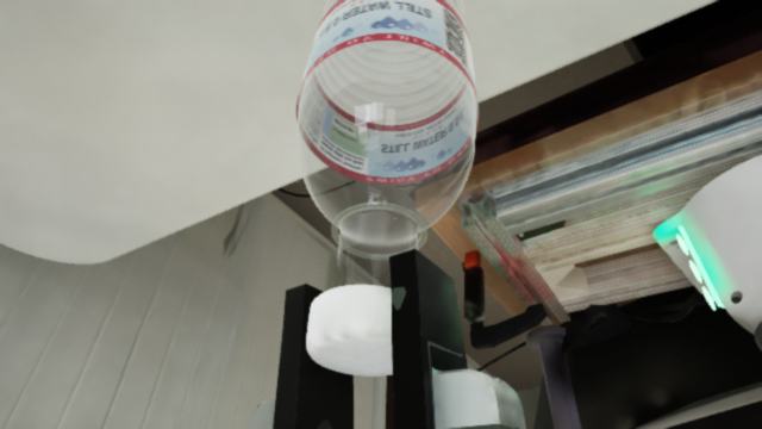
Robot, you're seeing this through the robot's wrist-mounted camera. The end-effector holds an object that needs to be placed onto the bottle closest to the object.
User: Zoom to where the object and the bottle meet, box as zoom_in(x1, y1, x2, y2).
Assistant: zoom_in(230, 190, 430, 390)
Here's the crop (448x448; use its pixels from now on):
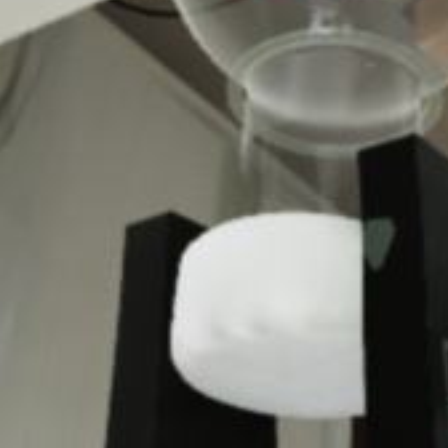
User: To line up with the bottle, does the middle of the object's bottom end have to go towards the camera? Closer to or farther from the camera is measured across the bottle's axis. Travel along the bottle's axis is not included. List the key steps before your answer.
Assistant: Leading end at x=308, y=275, bottle at x=331, y=168
Gap along the axis ≈ 15.1 mm
Pushed straight on, it lands at x=315, y=159
Its miss has a component of 7.9 px towards the camera
Scale that way ≈ 4.31 px/mm
Offset = 7.9 / 4.31 = 1.8 mm
So: No
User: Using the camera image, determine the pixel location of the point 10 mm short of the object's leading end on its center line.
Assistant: x=302, y=361
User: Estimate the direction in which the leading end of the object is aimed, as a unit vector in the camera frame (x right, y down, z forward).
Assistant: [0.05, -0.77, 0.63]
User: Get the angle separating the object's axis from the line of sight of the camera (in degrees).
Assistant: 64
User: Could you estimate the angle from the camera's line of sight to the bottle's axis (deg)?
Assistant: 59
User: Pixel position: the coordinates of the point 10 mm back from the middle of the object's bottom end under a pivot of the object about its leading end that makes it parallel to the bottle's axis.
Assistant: x=303, y=362
